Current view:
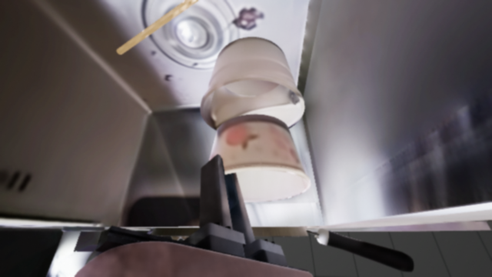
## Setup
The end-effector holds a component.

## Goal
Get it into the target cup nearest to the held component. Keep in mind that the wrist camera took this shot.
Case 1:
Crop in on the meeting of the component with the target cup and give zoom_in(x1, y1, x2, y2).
zoom_in(150, 20, 330, 200)
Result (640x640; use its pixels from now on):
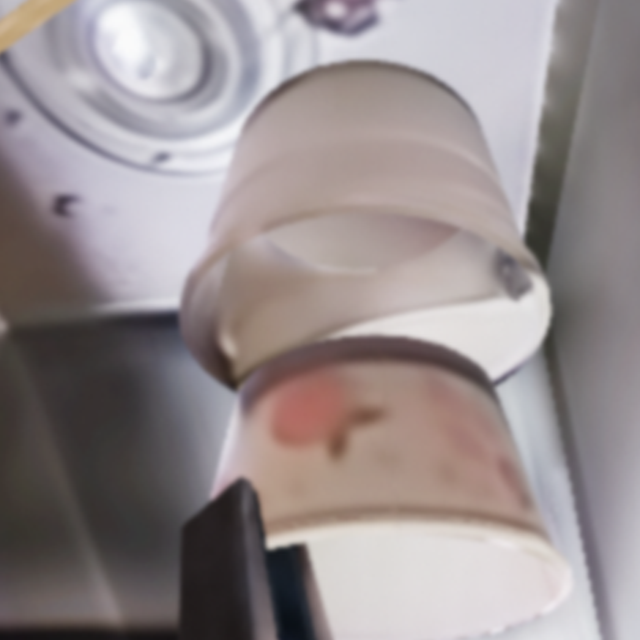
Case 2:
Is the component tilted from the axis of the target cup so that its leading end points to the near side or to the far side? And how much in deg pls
5 degrees to the far side
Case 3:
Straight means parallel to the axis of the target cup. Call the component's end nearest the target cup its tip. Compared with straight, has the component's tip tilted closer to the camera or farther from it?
Farther from the camera.
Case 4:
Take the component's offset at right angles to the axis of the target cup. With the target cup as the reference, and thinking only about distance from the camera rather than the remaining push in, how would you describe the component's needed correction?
Closer to the camera
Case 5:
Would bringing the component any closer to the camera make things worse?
No
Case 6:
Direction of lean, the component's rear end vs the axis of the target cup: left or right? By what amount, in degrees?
1 degree right
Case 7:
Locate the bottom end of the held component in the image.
(366, 417)
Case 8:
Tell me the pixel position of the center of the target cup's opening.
(363, 338)
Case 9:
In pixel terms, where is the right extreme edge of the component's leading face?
(496, 411)
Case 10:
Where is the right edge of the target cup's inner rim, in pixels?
(536, 333)
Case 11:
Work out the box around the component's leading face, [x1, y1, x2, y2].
[234, 334, 497, 476]
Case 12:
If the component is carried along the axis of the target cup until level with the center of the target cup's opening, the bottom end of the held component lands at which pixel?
(364, 350)
